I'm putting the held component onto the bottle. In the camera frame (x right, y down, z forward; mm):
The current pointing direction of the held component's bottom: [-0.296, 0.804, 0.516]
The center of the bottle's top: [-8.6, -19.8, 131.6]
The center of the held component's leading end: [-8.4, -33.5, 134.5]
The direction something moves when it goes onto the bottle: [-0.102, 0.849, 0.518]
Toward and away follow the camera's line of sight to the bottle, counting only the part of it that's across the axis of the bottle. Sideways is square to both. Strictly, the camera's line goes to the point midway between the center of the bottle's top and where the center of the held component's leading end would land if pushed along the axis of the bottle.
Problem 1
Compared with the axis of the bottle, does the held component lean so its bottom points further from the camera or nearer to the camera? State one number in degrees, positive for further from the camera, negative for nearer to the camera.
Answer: 2
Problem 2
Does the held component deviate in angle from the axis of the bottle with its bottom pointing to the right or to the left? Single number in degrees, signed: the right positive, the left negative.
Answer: -11
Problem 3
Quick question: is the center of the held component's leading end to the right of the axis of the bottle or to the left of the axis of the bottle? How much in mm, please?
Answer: left, 1 mm
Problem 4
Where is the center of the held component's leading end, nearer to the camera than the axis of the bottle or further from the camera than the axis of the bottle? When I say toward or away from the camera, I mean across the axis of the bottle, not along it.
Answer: further
